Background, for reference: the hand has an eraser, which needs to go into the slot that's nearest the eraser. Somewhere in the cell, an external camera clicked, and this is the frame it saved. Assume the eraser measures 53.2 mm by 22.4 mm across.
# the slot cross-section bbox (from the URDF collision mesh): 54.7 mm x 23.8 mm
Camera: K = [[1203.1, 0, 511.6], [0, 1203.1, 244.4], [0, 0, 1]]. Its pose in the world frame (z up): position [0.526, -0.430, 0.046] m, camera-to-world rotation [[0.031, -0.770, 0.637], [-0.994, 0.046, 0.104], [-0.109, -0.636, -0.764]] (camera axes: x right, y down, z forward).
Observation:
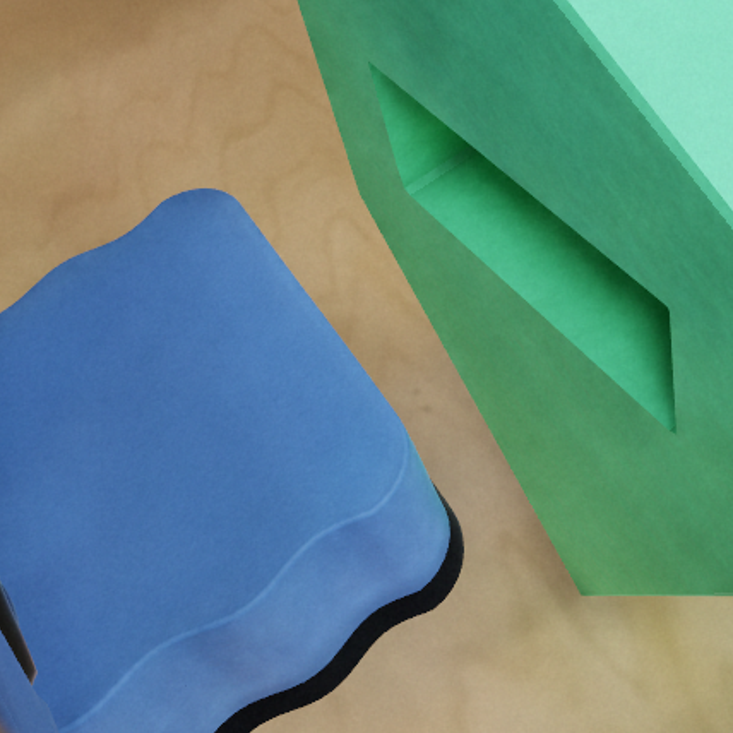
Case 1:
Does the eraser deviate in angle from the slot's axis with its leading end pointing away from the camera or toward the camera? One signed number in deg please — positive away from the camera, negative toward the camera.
-7.5
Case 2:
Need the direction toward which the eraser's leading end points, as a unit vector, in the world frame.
[0.58, -0.81, 0.10]
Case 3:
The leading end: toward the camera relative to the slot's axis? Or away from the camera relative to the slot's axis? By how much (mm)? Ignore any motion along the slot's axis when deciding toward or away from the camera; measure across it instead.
0 mm
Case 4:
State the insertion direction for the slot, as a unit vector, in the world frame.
[0.65, -0.76, 0.00]
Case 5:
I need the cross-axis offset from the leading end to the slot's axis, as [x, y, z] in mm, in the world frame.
[0.1, 0.0, -0.1]
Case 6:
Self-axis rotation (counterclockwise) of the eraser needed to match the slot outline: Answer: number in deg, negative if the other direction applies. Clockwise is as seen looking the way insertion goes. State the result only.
-1.7
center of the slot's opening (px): [514, 239]
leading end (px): [349, 353]
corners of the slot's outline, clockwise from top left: [367, 59], [671, 309], [676, 437], [403, 189]
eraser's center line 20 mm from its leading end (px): [195, 457]
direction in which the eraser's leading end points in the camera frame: [0.81, -0.55, 0.21]
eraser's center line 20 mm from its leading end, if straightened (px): [195, 459]
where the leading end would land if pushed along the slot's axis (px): [514, 239]
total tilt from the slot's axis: 7.6°
